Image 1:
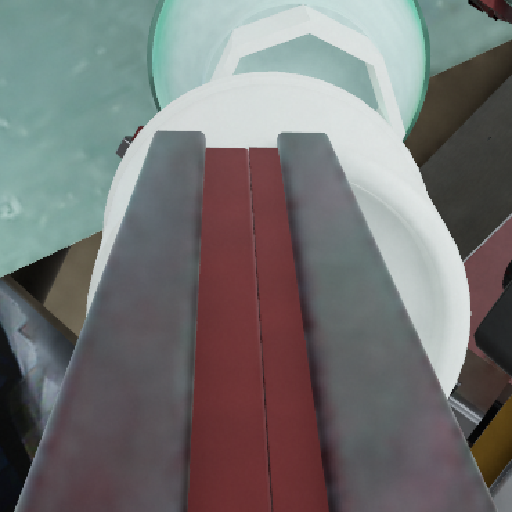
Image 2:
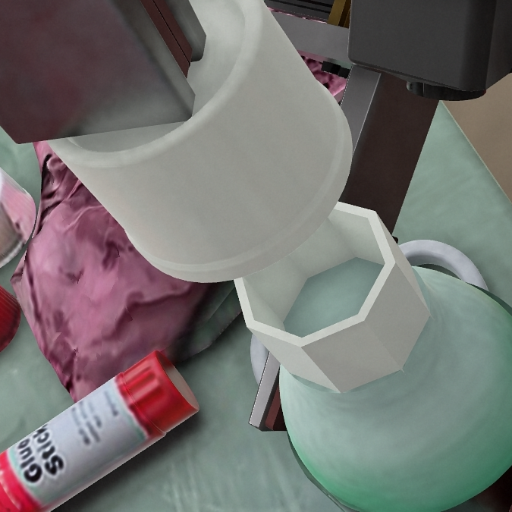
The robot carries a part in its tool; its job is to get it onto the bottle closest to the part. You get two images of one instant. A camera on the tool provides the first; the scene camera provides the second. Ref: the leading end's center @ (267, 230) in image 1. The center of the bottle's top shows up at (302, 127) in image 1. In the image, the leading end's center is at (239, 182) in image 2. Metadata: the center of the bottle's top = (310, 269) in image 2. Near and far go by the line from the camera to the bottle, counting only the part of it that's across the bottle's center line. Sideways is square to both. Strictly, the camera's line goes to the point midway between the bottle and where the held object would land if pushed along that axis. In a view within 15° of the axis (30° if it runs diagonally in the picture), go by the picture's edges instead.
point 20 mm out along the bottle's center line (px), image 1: (311, 168)
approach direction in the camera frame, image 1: [-0.04, -0.40, 0.92]
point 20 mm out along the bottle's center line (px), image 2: (256, 201)
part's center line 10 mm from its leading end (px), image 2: (204, 138)
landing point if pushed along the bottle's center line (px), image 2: (328, 295)
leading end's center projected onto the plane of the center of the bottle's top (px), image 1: (262, 152)
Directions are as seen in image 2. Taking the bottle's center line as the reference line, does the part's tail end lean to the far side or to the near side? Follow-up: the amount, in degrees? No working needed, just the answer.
1 deg to the far side
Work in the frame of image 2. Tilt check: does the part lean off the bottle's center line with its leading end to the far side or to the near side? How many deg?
1 deg to the near side
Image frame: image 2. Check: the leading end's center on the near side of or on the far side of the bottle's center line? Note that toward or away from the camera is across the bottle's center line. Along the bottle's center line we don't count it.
near side
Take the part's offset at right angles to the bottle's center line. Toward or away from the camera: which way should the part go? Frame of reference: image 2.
Away from the camera
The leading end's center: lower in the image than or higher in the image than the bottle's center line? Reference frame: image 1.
lower
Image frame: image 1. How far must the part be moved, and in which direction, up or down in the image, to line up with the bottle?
3.1 mm up
